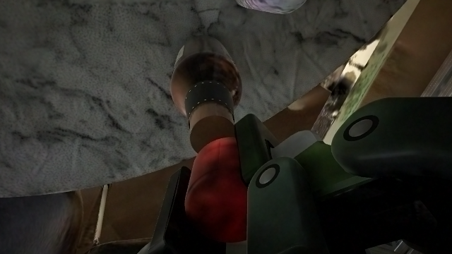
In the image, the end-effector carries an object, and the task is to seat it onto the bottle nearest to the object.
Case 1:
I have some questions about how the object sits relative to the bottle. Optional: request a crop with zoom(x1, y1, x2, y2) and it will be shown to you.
zoom(180, 60, 340, 220)
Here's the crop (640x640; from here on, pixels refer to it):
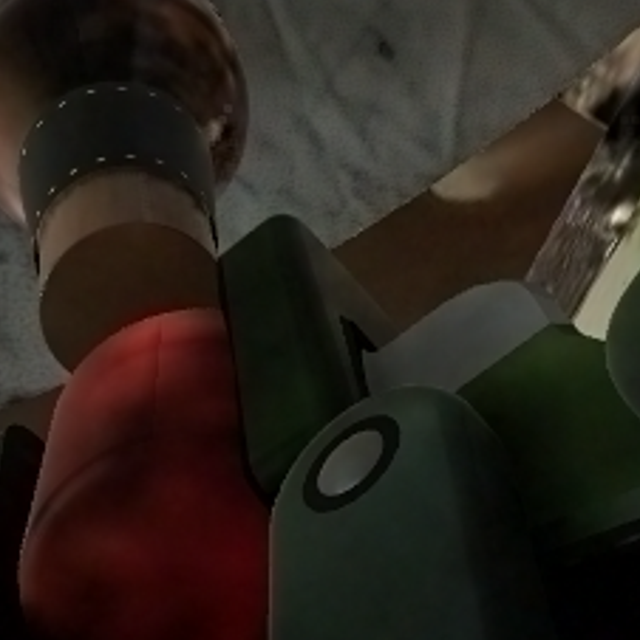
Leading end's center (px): (203, 444)
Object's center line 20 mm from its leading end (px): (212, 601)
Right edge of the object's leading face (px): (357, 424)
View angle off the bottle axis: 26°
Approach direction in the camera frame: [-0.10, -0.39, 0.91]
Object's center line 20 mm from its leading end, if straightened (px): (236, 597)
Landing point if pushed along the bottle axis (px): (169, 281)

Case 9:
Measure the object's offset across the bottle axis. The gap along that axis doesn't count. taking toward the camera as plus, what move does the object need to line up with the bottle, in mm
-2.9 mm

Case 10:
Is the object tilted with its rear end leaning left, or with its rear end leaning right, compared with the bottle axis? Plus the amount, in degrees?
Left, 5°

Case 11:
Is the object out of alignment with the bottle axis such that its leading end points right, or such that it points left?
Right
